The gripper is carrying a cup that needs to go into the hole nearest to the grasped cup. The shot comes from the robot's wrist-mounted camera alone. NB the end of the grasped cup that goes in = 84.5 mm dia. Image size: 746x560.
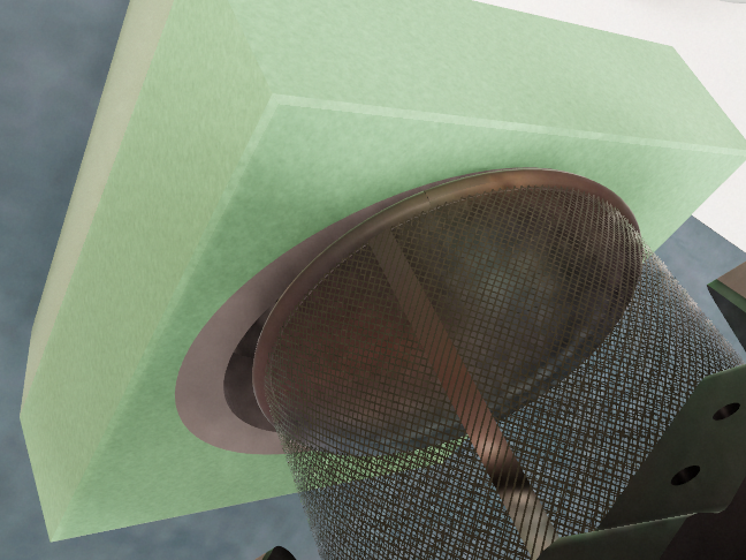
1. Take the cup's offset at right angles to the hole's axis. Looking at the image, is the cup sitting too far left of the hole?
No
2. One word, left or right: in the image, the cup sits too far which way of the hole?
right
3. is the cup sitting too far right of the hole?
yes
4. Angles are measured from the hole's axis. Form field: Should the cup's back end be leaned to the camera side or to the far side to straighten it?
The back end should be leaned 9° to the far side.
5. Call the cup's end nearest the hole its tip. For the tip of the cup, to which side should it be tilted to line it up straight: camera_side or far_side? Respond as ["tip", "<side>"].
["tip", "camera_side"]
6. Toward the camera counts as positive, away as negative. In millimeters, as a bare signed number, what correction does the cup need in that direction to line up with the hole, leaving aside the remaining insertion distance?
-15
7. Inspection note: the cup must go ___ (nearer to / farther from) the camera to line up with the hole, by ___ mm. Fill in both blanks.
Farther from, 15 mm
